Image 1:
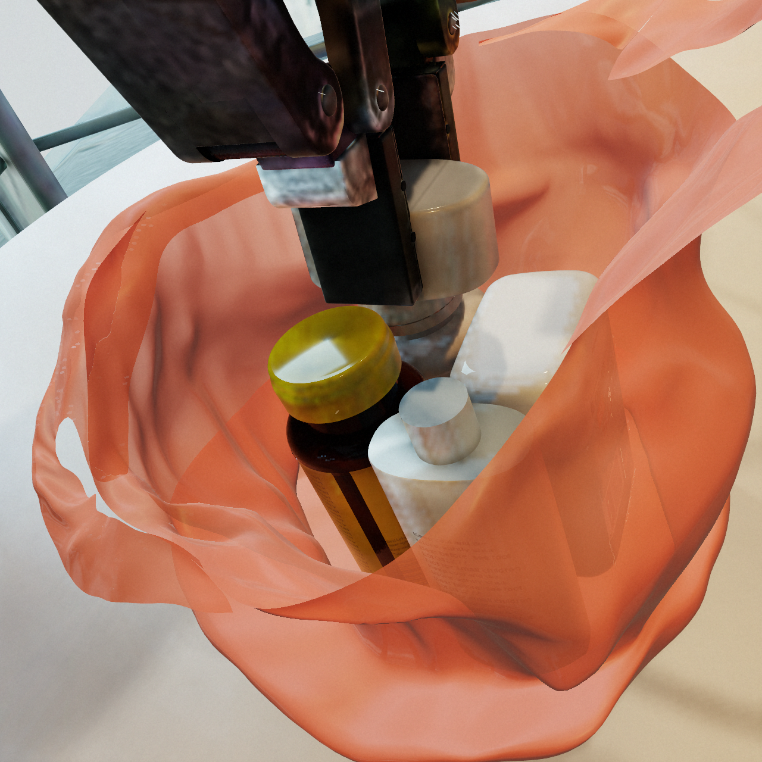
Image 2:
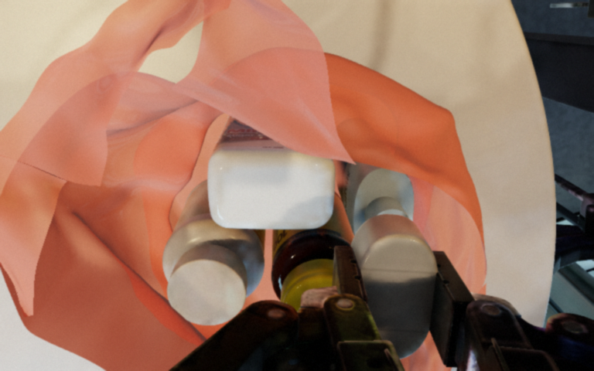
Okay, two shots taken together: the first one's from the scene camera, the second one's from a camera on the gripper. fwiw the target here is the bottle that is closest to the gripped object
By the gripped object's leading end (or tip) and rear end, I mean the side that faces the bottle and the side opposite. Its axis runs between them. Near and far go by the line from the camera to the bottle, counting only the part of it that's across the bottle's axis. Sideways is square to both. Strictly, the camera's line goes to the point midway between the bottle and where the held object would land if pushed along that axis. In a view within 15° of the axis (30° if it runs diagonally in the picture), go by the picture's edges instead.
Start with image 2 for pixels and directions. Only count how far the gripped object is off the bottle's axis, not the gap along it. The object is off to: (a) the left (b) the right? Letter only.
a
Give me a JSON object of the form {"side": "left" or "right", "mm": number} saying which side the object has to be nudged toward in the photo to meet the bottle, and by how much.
{"side": "right", "mm": 9.3}
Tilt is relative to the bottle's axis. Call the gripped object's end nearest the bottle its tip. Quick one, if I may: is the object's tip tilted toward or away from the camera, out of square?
Away
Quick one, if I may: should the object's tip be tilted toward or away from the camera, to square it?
Toward
